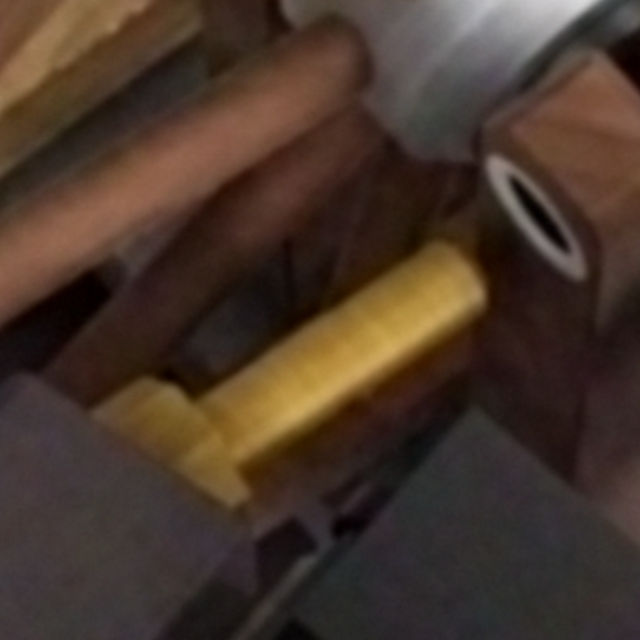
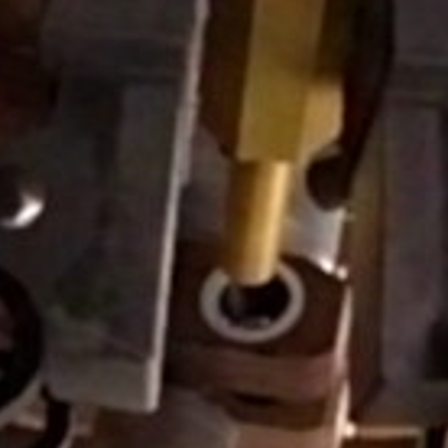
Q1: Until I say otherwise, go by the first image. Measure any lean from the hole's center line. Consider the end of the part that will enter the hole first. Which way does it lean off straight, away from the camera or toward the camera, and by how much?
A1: Away from the camera, 9°
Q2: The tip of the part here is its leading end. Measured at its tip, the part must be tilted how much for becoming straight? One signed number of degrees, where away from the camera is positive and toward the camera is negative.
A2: -9°
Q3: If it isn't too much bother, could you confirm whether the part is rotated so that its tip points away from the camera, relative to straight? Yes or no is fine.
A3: Yes
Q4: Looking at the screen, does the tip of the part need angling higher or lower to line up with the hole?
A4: Higher
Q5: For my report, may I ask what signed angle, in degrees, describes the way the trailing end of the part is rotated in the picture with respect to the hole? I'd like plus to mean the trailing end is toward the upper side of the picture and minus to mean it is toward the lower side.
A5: +3°
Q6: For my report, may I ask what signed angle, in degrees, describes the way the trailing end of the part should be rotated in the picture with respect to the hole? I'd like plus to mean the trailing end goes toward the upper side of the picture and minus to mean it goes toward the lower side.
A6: -3°
